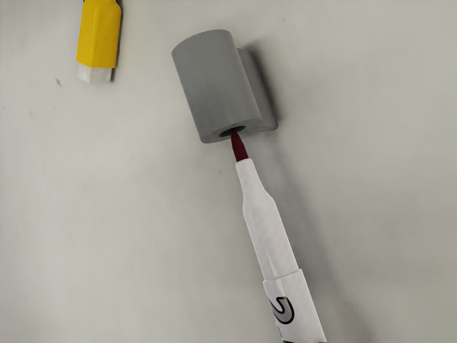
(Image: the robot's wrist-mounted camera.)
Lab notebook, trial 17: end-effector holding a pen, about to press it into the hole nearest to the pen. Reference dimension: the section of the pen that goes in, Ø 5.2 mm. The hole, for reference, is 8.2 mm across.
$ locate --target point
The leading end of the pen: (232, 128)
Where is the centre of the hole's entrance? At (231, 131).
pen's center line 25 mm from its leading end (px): (262, 218)
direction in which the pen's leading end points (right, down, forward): [-0.31, -0.94, 0.14]
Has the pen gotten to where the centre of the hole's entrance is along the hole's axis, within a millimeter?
yes
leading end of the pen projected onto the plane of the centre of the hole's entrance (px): (231, 127)
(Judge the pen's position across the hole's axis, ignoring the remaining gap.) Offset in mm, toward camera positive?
5 mm
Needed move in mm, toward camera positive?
-5 mm
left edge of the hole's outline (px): (217, 136)
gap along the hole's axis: 0 mm
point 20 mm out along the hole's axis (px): (255, 199)
